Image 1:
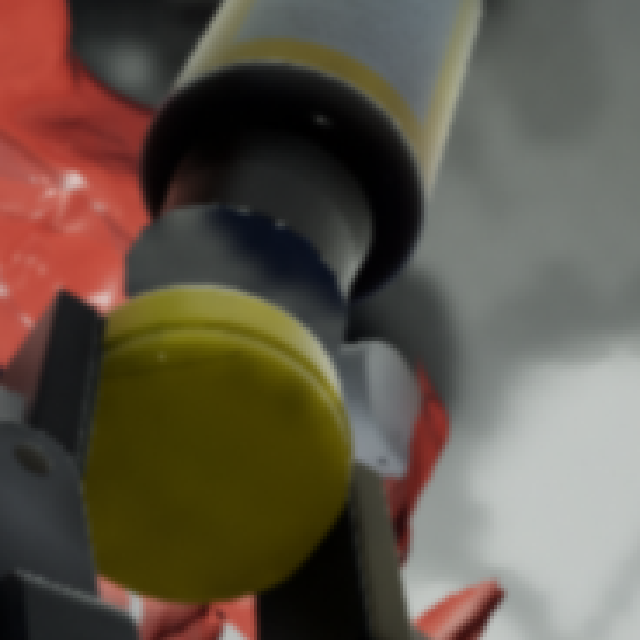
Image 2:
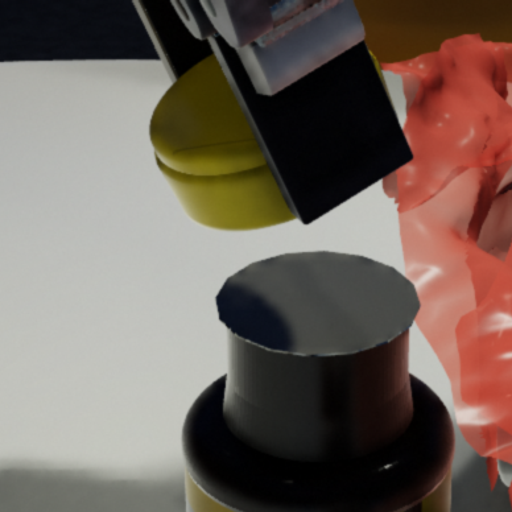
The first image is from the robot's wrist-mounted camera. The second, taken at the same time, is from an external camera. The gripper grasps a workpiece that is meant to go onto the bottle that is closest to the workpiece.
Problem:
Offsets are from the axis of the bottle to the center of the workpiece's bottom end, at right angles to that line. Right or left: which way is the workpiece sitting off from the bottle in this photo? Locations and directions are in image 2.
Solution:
left

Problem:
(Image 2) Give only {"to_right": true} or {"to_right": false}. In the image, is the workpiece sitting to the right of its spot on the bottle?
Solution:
{"to_right": false}

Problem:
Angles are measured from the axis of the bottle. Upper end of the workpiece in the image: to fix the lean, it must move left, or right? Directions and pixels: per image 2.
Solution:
right

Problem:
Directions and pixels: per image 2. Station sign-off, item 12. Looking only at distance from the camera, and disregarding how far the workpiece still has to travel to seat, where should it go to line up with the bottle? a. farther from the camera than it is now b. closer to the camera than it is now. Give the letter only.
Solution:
a

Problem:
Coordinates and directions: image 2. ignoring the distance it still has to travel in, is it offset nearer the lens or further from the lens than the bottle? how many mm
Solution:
nearer the lens, 1.8 mm

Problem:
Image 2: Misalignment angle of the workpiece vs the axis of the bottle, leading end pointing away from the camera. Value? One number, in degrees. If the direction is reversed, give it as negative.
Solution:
3
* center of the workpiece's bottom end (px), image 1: (196, 417)
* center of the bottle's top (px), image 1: (233, 301)
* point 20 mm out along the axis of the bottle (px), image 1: (195, 390)
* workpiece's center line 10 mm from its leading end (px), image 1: (195, 459)
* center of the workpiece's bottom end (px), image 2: (288, 159)
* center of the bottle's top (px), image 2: (317, 300)
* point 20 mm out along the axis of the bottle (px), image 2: (317, 200)
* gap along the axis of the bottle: 28.8 mm
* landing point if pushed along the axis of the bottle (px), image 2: (290, 306)
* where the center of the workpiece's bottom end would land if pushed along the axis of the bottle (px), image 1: (252, 283)
